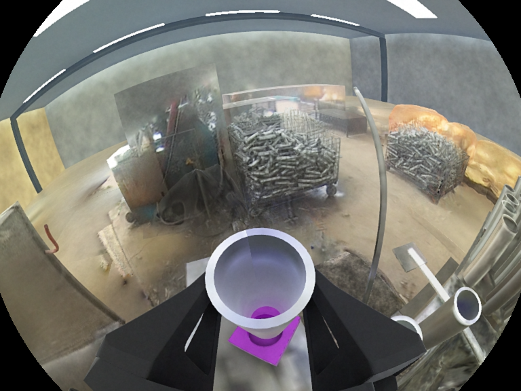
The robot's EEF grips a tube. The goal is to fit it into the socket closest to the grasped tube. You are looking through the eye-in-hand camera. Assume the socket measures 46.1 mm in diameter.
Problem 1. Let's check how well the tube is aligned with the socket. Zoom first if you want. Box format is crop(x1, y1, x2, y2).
crop(180, 180, 370, 370)
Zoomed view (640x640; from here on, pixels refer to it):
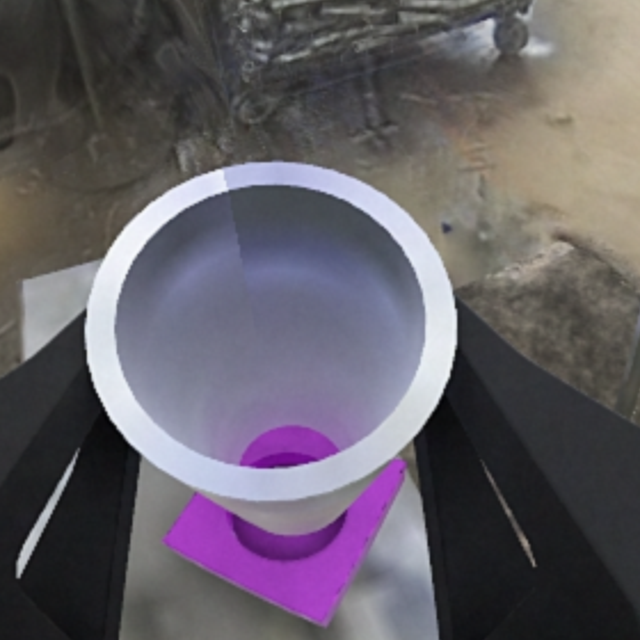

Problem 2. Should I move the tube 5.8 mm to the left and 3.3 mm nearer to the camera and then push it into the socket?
Not yet. Swing the tube's tail end 13° further from the camera, pivoting on its bottom. Then make that move, and push it straight in.
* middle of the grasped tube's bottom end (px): (291, 475)
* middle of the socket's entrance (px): (286, 505)
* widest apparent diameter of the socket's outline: 123 px
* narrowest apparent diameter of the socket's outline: 108 px
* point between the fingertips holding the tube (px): (277, 298)
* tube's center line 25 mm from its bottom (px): (290, 466)
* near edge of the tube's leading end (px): (313, 532)
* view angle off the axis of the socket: 17°
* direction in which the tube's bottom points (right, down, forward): [0.04, 0.70, 0.72]

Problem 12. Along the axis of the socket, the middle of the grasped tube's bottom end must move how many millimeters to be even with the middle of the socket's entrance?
Hard to tell from this far: roughly 3 to 30 mm. A closer look would settle it.
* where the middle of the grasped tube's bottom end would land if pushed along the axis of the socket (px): (298, 493)
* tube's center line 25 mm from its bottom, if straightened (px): (283, 451)
